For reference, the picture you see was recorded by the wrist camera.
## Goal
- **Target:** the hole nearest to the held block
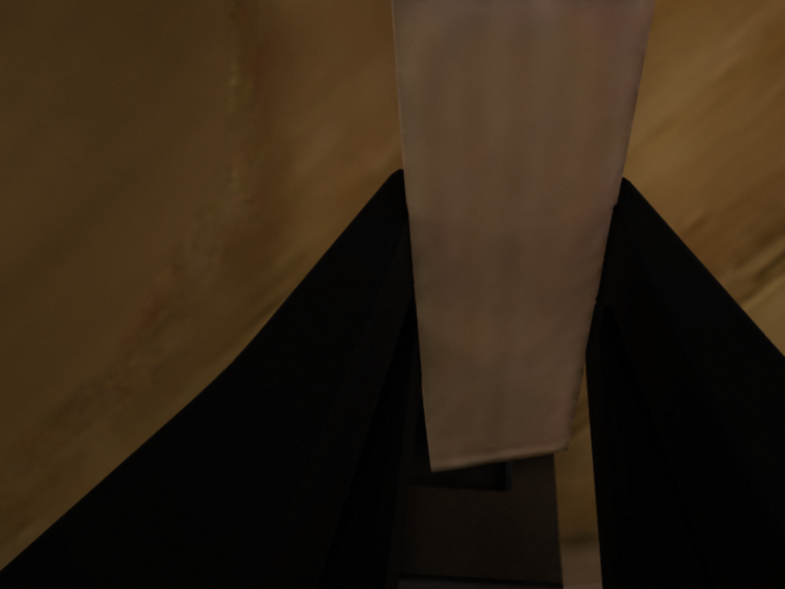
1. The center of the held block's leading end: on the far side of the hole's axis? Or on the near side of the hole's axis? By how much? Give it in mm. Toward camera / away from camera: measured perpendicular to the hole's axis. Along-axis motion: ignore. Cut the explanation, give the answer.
Near side, 5 mm
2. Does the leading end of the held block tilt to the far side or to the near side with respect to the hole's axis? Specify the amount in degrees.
0°
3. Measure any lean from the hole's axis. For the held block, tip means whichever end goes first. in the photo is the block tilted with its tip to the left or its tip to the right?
right
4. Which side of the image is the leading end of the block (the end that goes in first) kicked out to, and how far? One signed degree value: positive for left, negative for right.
-5°
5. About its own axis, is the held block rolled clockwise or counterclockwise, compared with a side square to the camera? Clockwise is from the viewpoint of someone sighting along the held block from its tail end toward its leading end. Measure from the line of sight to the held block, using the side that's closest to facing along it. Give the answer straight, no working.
Counterclockwise
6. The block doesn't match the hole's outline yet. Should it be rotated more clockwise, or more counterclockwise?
It should be rotated more clockwise.
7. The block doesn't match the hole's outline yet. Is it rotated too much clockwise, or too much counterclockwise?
It's rotated too much counterclockwise.
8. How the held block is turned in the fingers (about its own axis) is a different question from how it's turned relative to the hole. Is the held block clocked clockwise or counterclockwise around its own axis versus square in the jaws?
Counterclockwise
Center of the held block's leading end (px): (493, 425)
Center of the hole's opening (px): (443, 439)
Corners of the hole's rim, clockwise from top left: (381, 393), (513, 404), (512, 492), (360, 481)
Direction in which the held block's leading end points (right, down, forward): [-0.05, 0.79, 0.61]
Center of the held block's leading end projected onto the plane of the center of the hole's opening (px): (484, 471)
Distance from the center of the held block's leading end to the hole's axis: 10 mm
